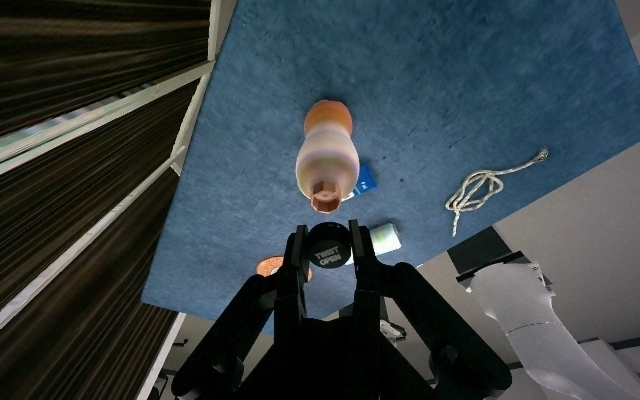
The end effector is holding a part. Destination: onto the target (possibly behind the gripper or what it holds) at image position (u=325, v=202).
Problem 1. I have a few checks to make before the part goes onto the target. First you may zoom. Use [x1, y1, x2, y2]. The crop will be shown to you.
[260, 170, 380, 290]
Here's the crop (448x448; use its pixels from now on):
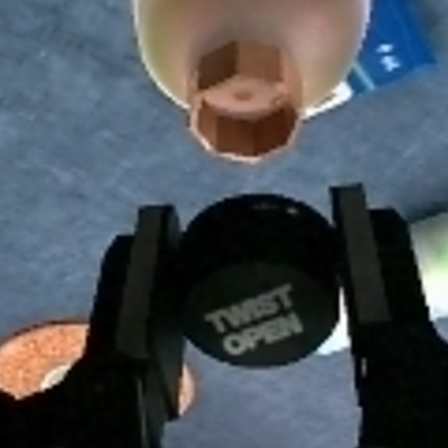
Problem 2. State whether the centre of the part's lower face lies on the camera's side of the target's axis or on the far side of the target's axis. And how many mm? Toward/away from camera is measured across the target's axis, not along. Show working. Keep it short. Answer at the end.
Leading end at (259, 254), target at (246, 121)
Gap along the axis ≈ 35.1 mm
Pushed straight on, it lands at (257, 139)
Its miss has a component of 18.3 px away from the camera
Scale that way ≈ 3.18 px/mm
Offset = 18.3 / 3.18 = 5.8 mm
Final answer: 5.8 mm to the far side
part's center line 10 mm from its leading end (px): (259, 291)
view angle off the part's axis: 44 degrees
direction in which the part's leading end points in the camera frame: [0.03, -0.56, 0.82]
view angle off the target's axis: 41 degrees
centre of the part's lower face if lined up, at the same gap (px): (246, 236)
